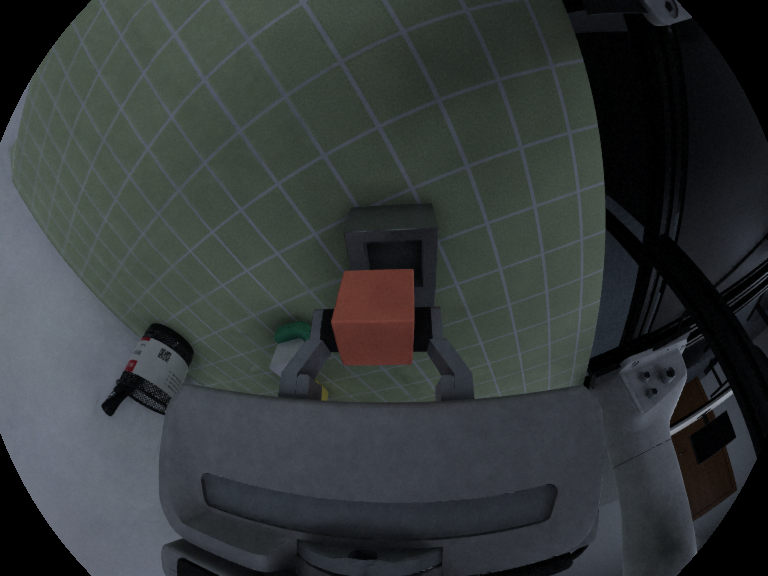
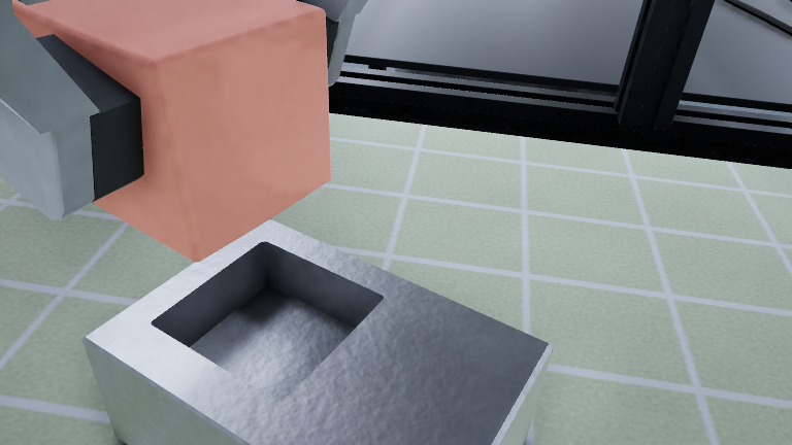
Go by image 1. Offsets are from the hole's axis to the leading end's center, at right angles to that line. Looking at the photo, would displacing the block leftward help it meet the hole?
No
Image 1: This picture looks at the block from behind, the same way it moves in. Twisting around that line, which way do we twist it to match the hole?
Counterclockwise.
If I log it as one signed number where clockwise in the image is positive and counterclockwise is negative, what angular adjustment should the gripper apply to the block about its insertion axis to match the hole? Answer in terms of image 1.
-2°
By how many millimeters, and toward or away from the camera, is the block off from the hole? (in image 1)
7.0 mm toward the camera.
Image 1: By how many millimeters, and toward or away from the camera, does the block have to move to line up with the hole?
7.0 mm away from the camera.
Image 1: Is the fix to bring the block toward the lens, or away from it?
Away from the lens, 7.0 mm.
